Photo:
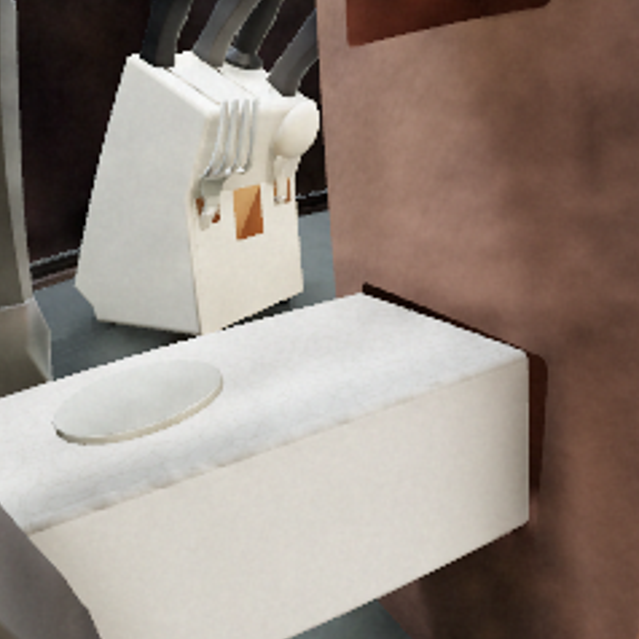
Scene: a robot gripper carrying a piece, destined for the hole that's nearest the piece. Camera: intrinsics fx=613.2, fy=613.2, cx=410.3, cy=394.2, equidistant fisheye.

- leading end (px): (438,393)
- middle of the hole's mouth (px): (439,400)
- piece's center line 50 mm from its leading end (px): (52,530)
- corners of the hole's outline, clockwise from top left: (361,280), (548,360), (534,548), (372,425)
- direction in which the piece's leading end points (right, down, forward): [0.84, -0.29, 0.45]
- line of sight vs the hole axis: 59 degrees
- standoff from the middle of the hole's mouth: 1.3 mm
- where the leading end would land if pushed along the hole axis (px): (446,391)
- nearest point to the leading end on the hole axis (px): (431,403)
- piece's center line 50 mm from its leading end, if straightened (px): (48,520)
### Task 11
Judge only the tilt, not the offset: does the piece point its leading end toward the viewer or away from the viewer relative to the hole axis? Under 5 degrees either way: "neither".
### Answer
neither
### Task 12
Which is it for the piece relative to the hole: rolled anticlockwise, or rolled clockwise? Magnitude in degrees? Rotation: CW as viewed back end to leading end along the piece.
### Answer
anticlockwise, 3 degrees
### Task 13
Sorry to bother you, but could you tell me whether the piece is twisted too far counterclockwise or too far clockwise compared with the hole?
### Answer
Counterclockwise
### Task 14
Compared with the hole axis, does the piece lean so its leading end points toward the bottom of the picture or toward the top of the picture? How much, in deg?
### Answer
up, 1 degree
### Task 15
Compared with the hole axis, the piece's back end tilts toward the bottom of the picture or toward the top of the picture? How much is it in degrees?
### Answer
down, 1 degree
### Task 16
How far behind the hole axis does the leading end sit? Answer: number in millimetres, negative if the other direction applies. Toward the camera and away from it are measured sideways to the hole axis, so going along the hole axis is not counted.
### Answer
-2.6
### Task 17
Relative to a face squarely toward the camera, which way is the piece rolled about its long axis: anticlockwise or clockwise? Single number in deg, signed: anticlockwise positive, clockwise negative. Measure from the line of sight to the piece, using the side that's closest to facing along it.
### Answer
-28
